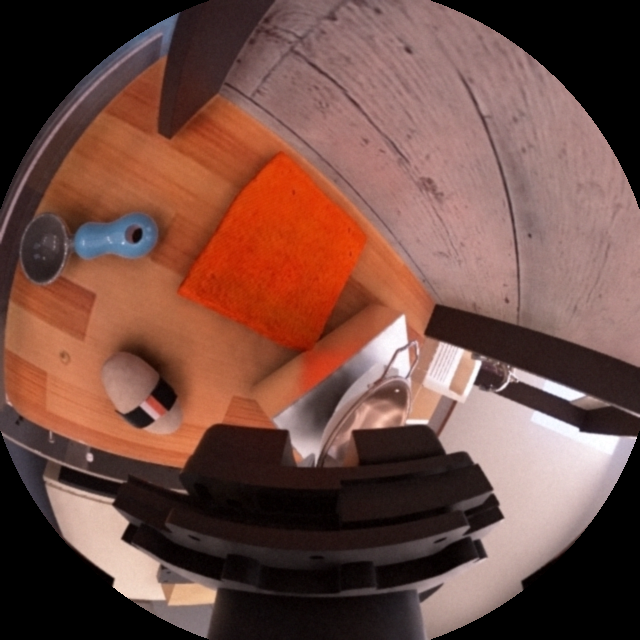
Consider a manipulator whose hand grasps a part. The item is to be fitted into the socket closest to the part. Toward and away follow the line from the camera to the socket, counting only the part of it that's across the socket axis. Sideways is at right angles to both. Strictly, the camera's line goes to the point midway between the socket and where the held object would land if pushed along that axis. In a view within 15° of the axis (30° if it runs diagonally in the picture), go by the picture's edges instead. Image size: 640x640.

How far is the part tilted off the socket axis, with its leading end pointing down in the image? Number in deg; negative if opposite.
+4
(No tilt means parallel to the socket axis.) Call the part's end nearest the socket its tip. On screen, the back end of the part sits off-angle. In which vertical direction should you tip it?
Down
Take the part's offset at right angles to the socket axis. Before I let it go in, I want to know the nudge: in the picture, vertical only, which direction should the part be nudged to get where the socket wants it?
Up
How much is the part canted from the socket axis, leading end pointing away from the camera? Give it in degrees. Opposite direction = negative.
-1
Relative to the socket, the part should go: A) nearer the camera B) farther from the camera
B
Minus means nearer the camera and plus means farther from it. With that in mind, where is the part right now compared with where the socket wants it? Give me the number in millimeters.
-24.8 mm
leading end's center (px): x=343, y=422
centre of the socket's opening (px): x=367, y=410
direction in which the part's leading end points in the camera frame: [-0.63, -0.21, 0.75]
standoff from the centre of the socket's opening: 3.8 mm
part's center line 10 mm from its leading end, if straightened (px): x=352, y=429
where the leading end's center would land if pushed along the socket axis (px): x=340, y=420
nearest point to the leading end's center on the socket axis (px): x=370, y=412
